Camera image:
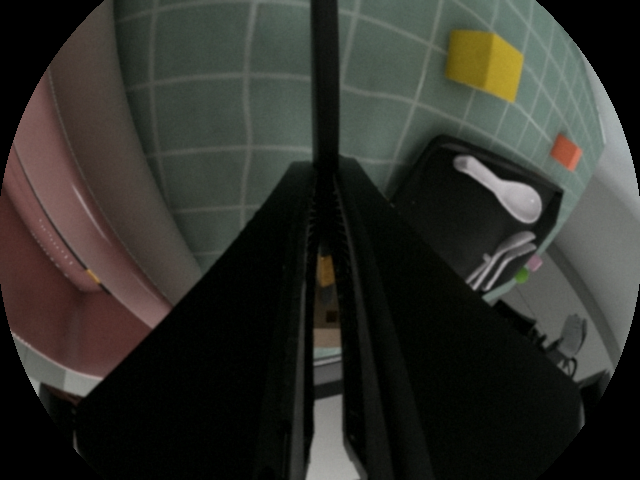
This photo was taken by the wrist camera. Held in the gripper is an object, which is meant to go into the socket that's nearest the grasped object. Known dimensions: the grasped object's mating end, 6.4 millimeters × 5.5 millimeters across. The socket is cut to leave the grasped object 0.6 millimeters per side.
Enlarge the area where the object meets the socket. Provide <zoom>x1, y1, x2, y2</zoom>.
<zoom>250, 240, 350, 340</zoom>
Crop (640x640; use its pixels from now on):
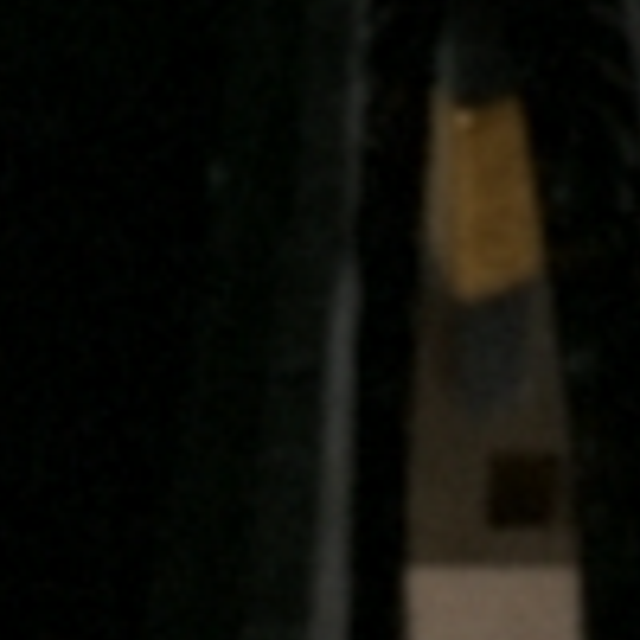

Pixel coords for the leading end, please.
(479, 381)

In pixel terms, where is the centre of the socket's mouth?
(523, 490)

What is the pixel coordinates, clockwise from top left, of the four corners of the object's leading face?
(428, 358), (497, 334), (531, 404), (461, 430)

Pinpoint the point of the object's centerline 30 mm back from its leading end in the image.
(481, 130)

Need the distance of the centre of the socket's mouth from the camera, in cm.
12.2 cm

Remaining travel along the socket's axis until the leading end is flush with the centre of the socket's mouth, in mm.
18.5 mm

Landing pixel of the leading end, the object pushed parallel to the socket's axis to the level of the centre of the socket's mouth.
(477, 488)

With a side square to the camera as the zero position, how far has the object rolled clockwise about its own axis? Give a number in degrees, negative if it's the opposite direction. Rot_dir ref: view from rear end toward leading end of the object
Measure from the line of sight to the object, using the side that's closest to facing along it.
-23

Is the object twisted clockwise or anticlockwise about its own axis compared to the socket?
Anticlockwise

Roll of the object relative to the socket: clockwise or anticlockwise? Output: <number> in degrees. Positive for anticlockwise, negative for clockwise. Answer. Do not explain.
22

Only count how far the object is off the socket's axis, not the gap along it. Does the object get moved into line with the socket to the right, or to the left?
right

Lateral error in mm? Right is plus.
-3.8 mm

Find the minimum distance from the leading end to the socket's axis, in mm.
3.8 mm

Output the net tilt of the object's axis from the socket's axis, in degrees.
2°
